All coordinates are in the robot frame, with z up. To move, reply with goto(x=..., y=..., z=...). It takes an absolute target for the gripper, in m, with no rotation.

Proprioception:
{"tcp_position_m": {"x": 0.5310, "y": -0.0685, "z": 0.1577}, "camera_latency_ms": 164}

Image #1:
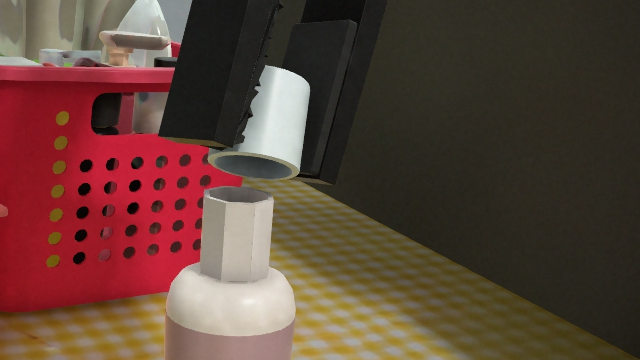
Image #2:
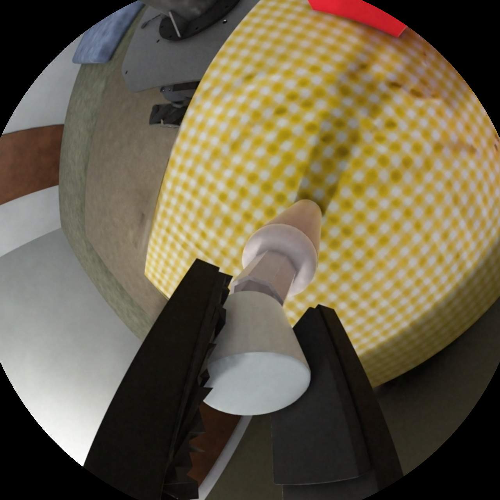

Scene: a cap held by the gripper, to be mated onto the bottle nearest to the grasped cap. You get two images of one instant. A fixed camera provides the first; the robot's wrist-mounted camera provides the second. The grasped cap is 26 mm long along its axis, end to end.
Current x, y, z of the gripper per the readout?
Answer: {"x": 0.5310, "y": -0.0685, "z": 0.1577}
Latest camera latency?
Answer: 164 ms
